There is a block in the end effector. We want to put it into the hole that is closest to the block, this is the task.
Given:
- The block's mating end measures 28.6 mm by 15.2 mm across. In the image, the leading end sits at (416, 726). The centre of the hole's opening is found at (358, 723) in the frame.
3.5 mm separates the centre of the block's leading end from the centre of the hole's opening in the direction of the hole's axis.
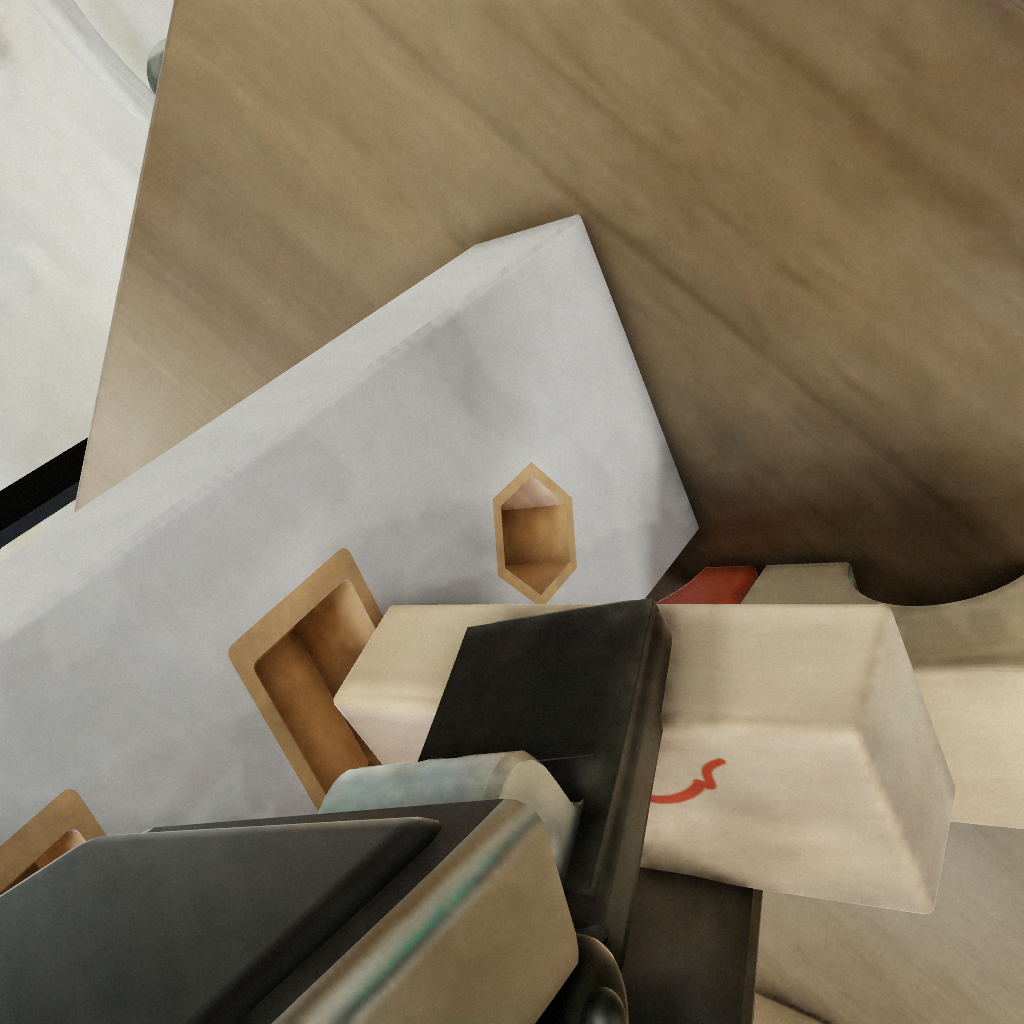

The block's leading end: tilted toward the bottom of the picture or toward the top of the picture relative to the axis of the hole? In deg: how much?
0°
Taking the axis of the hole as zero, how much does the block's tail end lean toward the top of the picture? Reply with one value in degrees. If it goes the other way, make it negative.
0
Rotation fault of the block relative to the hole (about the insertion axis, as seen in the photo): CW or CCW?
CCW
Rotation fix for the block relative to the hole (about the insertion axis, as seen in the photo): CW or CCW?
CW
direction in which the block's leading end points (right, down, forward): [-0.82, 0.05, 0.57]
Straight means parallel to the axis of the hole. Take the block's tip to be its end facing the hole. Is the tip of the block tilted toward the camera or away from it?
toward
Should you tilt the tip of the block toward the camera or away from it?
away
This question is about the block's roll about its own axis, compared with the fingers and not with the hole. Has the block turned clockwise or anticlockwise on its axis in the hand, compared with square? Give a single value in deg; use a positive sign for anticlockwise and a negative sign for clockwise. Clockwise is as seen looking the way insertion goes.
3
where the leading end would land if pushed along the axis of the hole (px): (396, 724)
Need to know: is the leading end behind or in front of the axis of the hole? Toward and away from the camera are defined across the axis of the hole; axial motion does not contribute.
behind
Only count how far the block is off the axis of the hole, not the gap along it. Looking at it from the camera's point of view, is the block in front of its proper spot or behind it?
behind
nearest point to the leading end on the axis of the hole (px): (378, 724)
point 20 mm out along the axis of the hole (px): (482, 731)
